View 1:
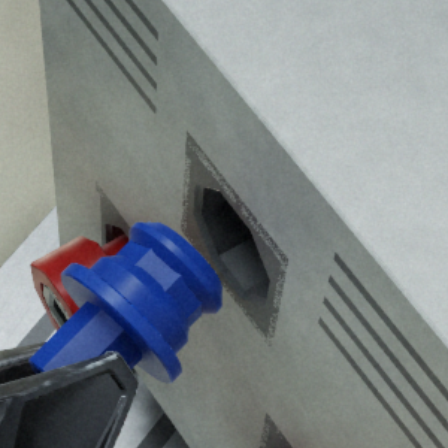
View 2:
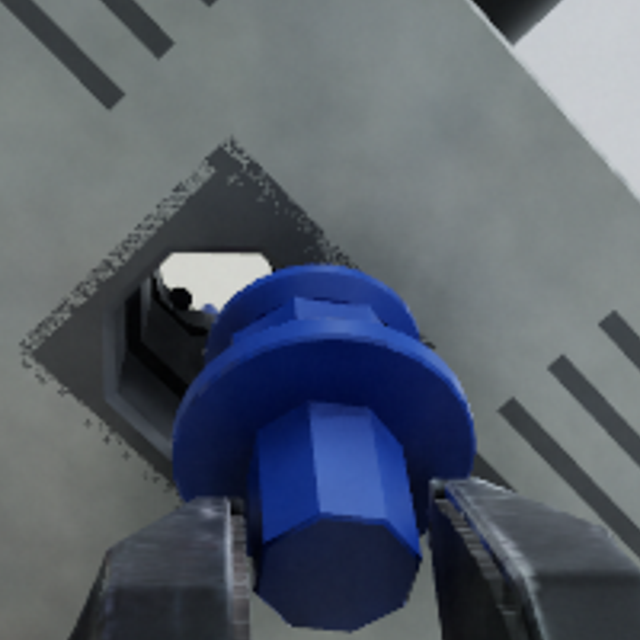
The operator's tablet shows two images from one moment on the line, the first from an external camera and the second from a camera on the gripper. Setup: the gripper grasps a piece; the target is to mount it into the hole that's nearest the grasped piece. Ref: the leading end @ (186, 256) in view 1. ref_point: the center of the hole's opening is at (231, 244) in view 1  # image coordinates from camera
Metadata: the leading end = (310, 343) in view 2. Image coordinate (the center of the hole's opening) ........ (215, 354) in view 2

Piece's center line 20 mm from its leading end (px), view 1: (93, 351)
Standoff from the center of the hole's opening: 10 mm
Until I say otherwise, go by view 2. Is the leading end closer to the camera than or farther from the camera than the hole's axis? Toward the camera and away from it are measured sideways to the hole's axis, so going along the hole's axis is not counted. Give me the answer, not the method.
Closer
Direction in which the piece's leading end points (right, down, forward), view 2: [-0.04, -0.65, 0.76]
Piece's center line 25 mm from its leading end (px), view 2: (333, 548)
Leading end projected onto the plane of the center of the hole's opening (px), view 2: (305, 308)
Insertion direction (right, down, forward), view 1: [0.85, -0.47, 0.25]
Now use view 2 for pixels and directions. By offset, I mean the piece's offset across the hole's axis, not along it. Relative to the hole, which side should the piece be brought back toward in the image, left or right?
Left
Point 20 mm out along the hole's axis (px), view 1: (123, 303)
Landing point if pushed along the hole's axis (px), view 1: (244, 225)
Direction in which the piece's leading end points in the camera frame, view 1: [0.69, -0.70, 0.17]
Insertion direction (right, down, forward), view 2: [-0.01, -0.40, 0.92]
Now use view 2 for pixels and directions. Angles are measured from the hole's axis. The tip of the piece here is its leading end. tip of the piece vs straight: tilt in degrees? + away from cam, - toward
-17°
